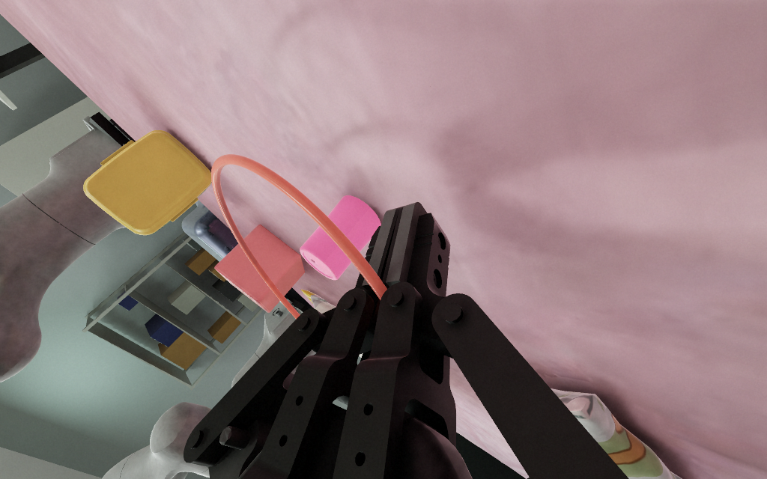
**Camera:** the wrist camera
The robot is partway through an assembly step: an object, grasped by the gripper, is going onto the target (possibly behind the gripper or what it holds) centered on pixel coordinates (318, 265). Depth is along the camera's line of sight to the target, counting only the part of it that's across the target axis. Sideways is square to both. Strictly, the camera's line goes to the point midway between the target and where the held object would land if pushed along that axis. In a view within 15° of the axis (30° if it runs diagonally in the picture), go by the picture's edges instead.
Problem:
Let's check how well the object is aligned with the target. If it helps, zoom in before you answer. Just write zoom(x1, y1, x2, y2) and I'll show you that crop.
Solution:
zoom(150, 69, 560, 479)
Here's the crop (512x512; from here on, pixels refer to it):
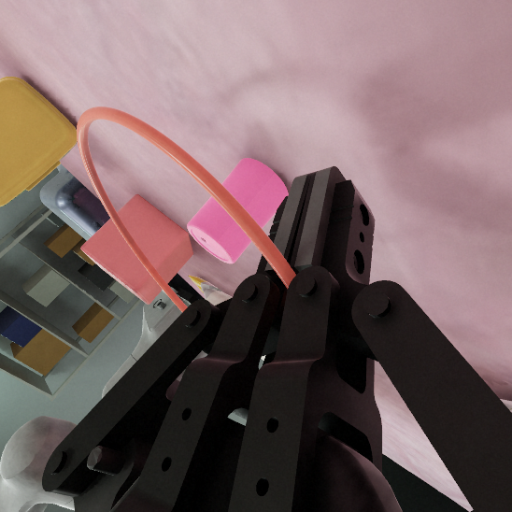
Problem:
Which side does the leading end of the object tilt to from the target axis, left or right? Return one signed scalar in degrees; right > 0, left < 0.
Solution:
+10
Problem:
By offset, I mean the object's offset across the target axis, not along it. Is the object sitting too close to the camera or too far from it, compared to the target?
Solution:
Too close
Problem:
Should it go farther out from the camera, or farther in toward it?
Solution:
Farther out from the camera, 15 mm.
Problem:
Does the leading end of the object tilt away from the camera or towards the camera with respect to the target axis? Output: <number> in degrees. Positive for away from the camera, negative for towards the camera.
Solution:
+5
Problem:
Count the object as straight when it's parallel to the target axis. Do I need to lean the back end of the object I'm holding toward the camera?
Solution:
No.
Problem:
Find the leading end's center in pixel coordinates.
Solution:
[200, 271]
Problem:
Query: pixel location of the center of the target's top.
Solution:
[209, 244]
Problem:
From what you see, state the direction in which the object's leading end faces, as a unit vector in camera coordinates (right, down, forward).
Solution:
[0.65, -0.57, 0.50]
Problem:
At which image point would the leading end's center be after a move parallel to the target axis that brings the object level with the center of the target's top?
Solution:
[222, 245]
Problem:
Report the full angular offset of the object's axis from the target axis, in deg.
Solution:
11
